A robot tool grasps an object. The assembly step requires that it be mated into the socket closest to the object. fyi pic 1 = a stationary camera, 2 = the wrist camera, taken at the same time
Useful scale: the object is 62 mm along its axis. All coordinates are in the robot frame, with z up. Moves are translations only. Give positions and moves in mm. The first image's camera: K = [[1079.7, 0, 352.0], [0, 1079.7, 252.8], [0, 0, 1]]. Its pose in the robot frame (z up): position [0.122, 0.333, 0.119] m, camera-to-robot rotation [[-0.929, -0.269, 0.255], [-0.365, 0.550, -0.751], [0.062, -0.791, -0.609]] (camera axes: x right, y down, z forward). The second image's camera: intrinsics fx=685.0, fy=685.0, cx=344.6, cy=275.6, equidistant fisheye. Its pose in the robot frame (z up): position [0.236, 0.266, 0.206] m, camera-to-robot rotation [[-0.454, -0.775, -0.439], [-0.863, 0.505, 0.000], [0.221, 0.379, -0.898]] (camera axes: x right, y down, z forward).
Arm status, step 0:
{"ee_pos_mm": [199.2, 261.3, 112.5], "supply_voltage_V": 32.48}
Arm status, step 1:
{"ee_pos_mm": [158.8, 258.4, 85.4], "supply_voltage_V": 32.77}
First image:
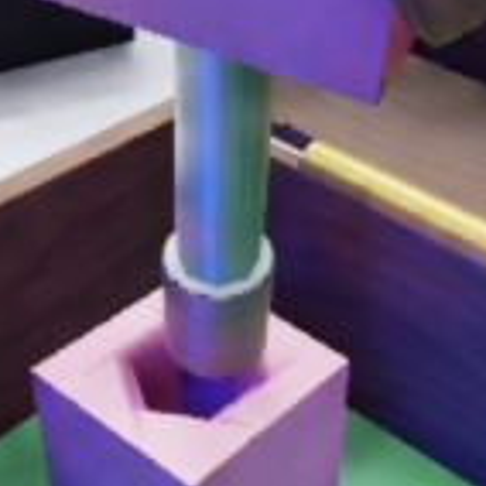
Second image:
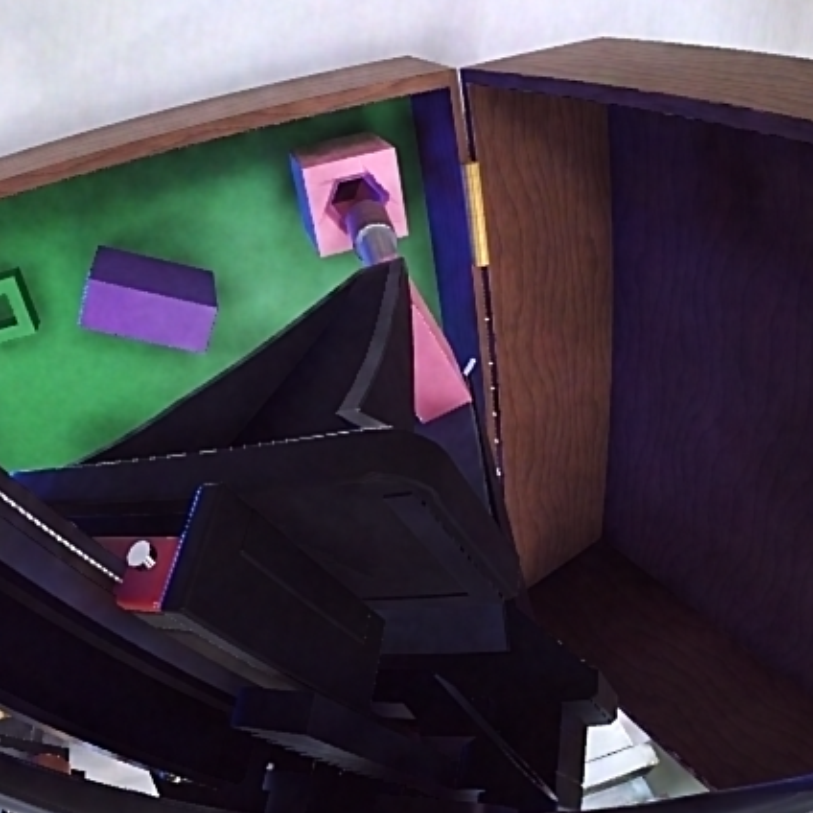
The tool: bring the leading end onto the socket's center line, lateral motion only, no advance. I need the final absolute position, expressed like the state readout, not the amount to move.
[161.9, 258.4, 85.4]

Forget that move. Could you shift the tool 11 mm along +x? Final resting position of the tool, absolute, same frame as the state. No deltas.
[169.8, 258.4, 85.4]

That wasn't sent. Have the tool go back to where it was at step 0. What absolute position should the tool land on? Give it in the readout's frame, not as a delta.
[199.2, 261.3, 112.5]

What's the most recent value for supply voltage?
32.77 V
